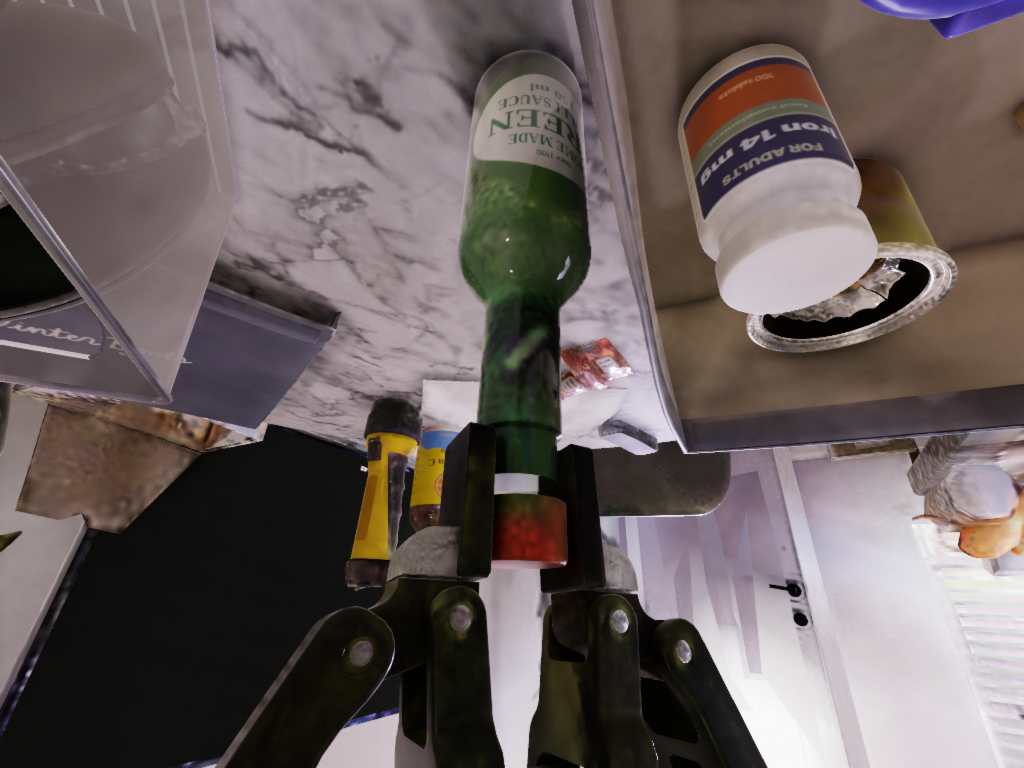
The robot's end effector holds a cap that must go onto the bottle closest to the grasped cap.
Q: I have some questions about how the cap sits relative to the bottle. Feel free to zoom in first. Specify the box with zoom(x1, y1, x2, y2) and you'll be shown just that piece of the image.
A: zoom(430, 410, 610, 590)
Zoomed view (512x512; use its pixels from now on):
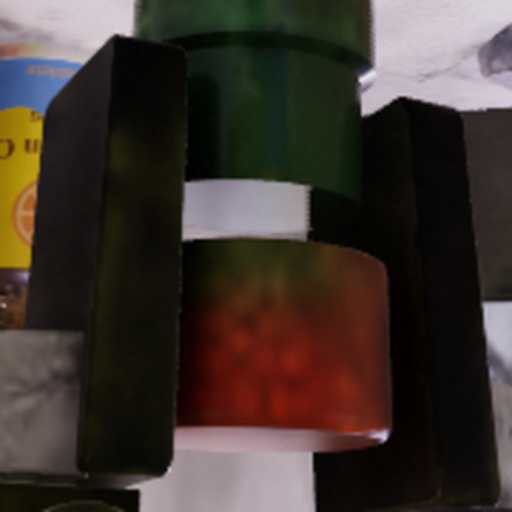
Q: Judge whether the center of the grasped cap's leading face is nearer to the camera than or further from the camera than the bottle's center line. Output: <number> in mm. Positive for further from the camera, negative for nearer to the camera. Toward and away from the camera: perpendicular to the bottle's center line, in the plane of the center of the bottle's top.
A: -1.6
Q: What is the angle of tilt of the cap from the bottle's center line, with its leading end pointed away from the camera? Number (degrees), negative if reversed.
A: +2.0
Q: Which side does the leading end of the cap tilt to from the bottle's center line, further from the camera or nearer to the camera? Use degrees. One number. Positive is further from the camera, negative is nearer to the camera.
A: +2.0
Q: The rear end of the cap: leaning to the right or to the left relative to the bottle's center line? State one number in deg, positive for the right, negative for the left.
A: +0.9
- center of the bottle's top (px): [247, 209]
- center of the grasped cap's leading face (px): [250, 268]
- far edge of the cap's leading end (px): [249, 294]
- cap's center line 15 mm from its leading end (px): [248, 437]
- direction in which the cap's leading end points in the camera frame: [0.02, -0.88, 0.47]
